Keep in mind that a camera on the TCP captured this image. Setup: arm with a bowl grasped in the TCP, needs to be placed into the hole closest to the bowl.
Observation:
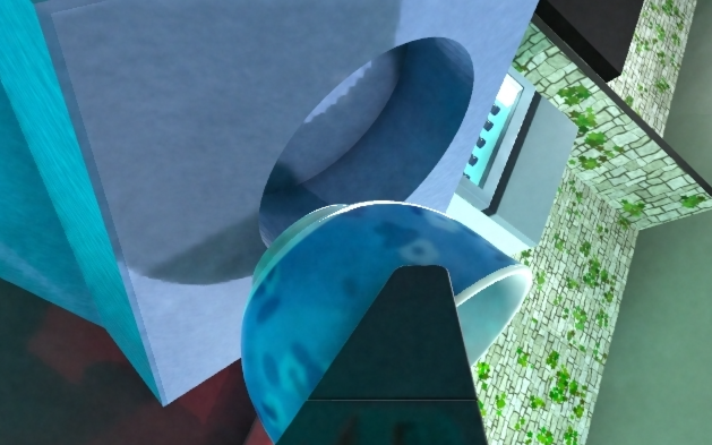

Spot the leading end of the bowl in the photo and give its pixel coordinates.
(308, 255)
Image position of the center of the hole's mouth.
(375, 159)
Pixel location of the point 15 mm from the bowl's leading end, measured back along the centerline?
(341, 290)
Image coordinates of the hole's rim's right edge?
(473, 67)
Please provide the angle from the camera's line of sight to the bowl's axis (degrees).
63
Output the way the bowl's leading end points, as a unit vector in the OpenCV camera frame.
[-0.67, -0.68, 0.31]
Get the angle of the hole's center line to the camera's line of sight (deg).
64
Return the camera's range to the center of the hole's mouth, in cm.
17.5 cm
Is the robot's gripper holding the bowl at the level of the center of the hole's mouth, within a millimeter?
No
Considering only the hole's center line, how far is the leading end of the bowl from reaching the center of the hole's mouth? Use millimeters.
8 mm
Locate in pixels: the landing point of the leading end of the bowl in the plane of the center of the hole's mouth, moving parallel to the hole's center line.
(292, 237)
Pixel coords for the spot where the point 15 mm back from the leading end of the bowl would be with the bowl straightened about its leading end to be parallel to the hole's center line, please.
(342, 291)
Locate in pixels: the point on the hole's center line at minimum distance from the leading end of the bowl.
(392, 176)
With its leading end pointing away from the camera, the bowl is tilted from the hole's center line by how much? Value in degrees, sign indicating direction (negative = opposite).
3
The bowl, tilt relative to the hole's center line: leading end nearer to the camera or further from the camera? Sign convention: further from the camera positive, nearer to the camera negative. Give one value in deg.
3
